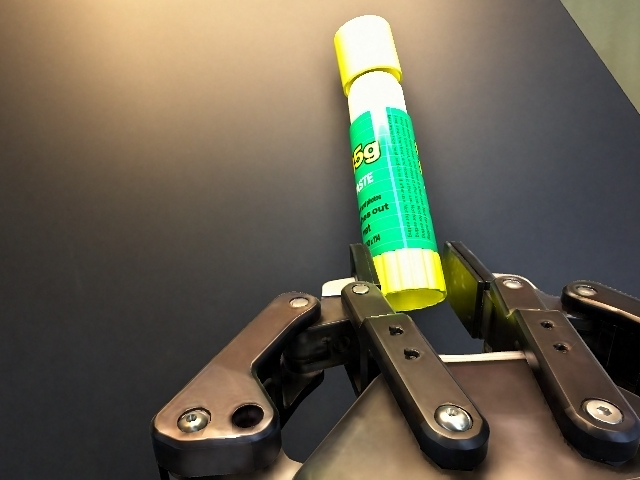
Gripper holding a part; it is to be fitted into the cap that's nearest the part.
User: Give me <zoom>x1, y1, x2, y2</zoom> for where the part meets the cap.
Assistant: <zoom>220, 0, 490, 270</zoom>
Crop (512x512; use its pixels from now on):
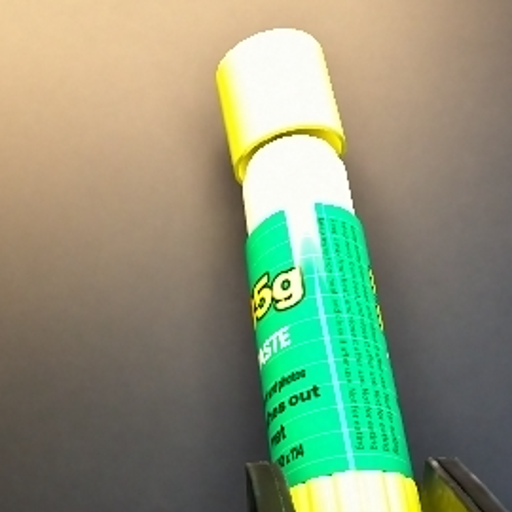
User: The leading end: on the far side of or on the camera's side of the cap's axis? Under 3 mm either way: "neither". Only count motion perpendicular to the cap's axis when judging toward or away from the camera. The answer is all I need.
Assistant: neither
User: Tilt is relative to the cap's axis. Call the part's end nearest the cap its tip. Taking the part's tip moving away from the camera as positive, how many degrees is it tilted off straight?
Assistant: 12°
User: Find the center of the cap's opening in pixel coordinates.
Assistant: (290,161)
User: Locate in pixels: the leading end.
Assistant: (291,170)
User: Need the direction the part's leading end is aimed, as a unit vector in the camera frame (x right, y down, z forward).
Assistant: [-0.07, -0.90, 0.43]
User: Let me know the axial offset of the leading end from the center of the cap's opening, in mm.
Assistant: 4 mm
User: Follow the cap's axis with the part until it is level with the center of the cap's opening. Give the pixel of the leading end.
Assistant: (289,158)
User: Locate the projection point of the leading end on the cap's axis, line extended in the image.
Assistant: (292,173)
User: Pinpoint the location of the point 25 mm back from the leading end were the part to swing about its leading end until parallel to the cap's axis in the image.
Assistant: (311,255)
